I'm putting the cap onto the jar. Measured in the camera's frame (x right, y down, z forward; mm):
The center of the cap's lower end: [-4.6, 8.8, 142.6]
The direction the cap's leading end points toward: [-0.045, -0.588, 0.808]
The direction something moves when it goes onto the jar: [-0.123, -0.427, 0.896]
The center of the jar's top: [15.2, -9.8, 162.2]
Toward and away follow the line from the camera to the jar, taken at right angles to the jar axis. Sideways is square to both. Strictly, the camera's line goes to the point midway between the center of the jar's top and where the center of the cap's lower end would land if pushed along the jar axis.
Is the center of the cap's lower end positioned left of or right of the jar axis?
left
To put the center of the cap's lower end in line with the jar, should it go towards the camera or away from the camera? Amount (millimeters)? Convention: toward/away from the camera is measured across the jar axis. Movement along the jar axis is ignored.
0.5 mm towards
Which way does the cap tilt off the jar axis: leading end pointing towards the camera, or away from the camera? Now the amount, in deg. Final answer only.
8.7 degrees towards
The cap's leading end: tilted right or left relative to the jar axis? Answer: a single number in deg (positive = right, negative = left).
7.5
